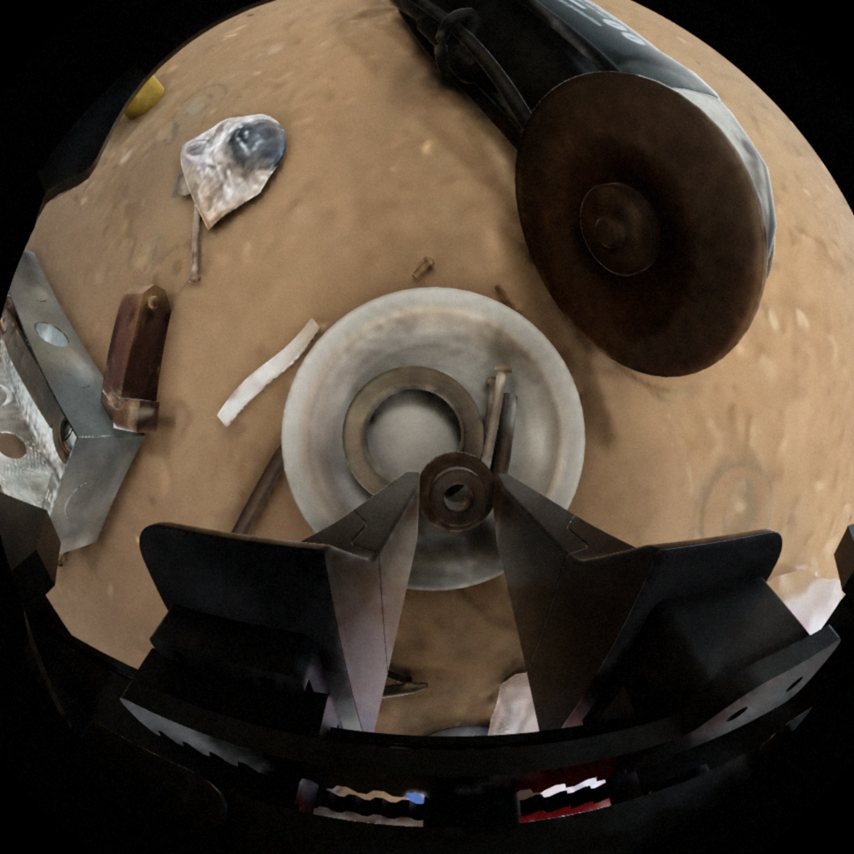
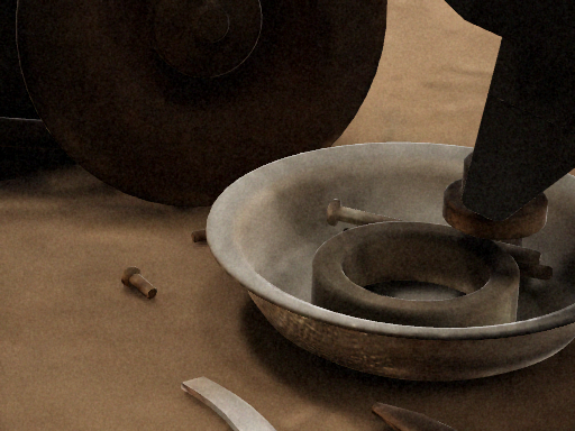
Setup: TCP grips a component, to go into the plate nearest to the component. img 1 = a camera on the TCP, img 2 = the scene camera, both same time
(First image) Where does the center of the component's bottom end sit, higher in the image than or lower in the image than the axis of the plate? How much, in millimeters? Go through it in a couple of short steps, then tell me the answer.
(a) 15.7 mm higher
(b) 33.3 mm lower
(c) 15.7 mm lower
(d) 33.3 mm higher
Leading end at [455, 489], plate at [433, 441]
Gap along the axis ≈ 1.2 mm
Pushed straight in, it lands at [455, 488]
Its miss has a component of 48.0 px toward the bottom of the picture
Scale that way ≈ 3.06 px/mm
Offset = 48.0 / 3.06 = 15.7 mm
Final answer: c
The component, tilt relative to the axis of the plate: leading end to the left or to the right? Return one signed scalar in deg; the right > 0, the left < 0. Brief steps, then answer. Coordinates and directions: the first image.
Leading end at [455, 489]
10 mm back along its center line: [457, 495]
If it were straight, that would be at [457, 495]
The difference has a component of 0.1 px to the left
At about 3.35 px/mm, that's 0.1 / 3.35 = 0.0 mm
Its rear end leans asin(0.0 / 10) = 0° that way
Final answer: 0
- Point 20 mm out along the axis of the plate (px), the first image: [434, 443]
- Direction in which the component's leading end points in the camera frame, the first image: [0.01, -0.01, 1.00]
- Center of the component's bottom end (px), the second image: [494, 218]
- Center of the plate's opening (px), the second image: [425, 228]
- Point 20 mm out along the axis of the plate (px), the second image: [430, 151]
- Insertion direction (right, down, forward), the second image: [-0.03, 0.90, 0.43]
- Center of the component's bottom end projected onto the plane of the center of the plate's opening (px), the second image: [493, 222]
